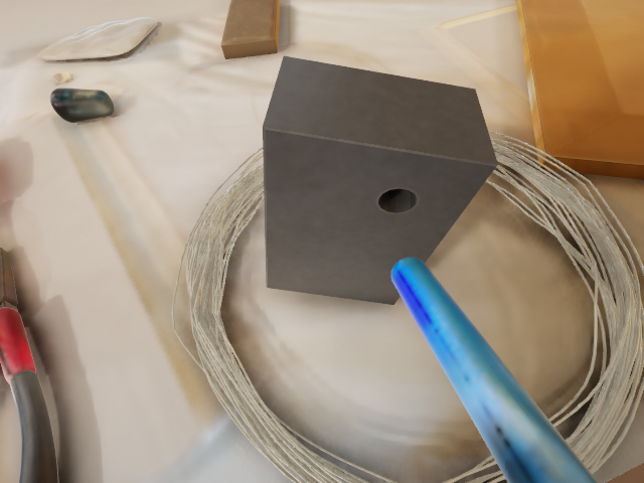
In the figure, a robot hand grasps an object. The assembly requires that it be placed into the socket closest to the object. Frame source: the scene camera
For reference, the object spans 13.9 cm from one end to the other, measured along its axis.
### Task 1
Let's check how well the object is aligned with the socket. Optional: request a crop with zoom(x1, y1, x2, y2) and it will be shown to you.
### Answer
zoom(290, 110, 570, 390)
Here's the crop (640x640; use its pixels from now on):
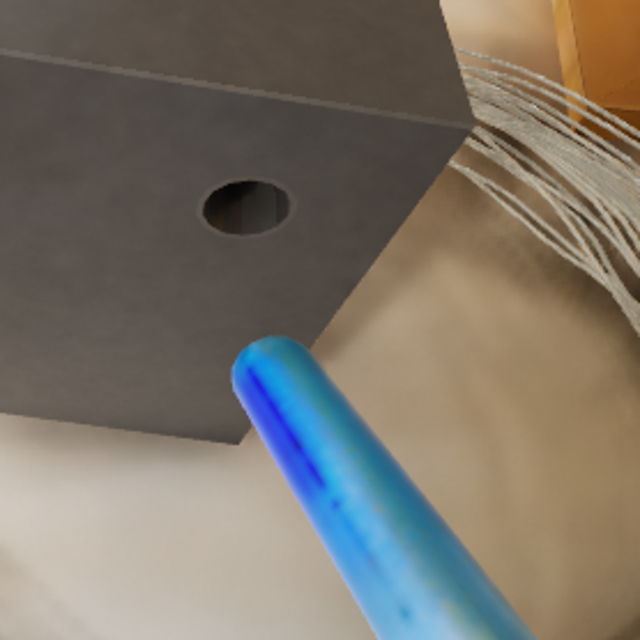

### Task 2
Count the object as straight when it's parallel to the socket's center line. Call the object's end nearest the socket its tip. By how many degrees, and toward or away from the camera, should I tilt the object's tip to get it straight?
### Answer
25 degrees, toward the camera.

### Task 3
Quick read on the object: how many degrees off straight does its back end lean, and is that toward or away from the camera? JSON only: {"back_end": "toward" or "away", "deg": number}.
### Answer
{"back_end": "toward", "deg": 25}

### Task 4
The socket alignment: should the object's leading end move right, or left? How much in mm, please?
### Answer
1 mm left

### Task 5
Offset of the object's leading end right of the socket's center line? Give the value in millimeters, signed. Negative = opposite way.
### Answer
1

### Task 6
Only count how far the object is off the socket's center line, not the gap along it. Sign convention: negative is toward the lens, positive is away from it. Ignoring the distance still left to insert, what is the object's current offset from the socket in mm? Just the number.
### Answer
-3

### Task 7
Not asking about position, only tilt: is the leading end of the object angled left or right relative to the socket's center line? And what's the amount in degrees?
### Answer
18 deg left

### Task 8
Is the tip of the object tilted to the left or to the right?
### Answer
The tip is tilted to the left.

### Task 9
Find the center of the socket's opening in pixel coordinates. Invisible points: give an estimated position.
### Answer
(246, 209)

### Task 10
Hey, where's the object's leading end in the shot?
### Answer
(264, 360)

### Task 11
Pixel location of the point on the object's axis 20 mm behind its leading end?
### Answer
(344, 480)

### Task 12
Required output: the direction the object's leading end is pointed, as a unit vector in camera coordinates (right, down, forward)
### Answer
[-0.14, -0.46, 0.88]

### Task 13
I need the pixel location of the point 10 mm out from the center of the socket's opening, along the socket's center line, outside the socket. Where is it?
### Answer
(249, 269)

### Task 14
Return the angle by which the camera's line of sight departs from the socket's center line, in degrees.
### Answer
48

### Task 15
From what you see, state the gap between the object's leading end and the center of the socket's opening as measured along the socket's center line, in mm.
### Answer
25

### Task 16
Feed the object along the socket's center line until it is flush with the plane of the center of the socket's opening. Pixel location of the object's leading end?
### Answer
(254, 193)
